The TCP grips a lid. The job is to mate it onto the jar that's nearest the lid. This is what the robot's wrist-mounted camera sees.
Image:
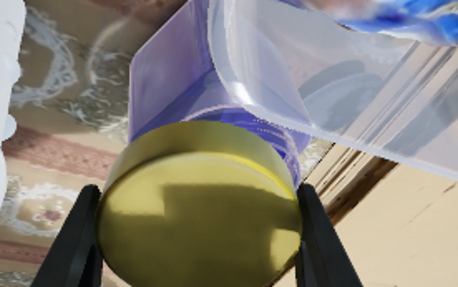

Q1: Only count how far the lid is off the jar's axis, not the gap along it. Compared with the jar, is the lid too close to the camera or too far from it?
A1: Too close
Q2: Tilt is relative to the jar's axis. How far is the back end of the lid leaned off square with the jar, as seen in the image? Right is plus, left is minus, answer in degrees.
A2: -5.1°
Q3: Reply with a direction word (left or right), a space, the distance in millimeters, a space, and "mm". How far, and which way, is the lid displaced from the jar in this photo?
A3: left 11.6 mm
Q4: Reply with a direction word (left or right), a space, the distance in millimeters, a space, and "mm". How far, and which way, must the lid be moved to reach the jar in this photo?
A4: right 11.6 mm
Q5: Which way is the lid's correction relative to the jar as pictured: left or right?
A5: Right
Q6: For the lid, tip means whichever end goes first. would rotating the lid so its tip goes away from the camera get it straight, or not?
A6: no
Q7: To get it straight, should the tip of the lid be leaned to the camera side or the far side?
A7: Lean it 13.5° to the camera side.
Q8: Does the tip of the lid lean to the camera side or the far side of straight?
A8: It leans to the far side, by 13.5°.
